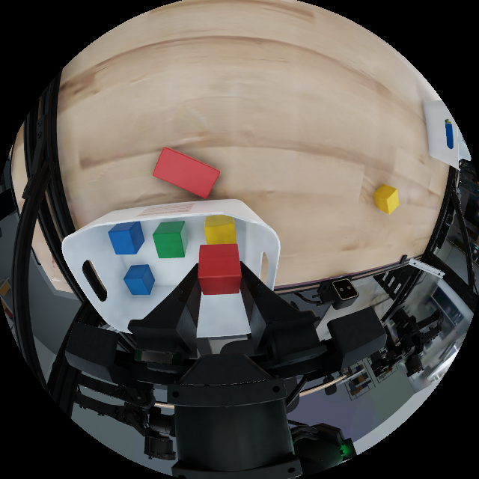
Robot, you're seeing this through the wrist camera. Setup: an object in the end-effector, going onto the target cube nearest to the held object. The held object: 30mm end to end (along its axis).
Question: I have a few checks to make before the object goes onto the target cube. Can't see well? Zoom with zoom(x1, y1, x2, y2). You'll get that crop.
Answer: zoom(180, 190, 280, 290)
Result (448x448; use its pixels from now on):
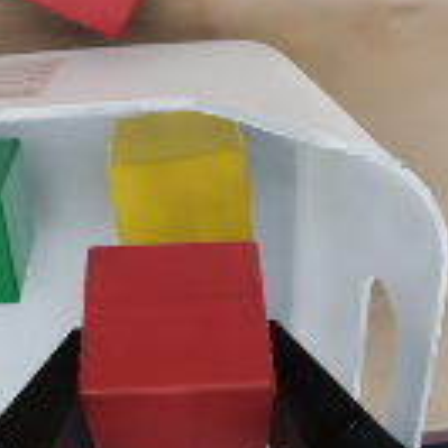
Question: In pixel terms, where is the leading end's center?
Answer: [175, 292]
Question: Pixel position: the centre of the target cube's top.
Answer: [183, 221]
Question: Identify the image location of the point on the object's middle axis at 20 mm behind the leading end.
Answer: [178, 384]
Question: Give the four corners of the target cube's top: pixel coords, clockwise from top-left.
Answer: [103, 168], [246, 150], [257, 269], [127, 285]
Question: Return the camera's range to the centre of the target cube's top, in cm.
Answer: 16.8 cm
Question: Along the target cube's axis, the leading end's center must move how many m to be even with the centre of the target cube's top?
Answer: 0.0274 m
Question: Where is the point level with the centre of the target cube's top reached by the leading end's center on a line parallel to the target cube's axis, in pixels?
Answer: [172, 221]
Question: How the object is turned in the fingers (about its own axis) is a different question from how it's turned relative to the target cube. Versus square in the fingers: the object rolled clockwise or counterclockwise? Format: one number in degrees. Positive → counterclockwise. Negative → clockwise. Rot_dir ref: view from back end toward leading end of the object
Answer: -0.7
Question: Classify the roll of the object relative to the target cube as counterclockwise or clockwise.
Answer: Clockwise
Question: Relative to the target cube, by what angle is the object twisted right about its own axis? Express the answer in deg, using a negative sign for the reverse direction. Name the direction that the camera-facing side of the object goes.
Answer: 5.3
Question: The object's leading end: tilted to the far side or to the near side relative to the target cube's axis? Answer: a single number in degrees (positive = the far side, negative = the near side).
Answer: -17.5
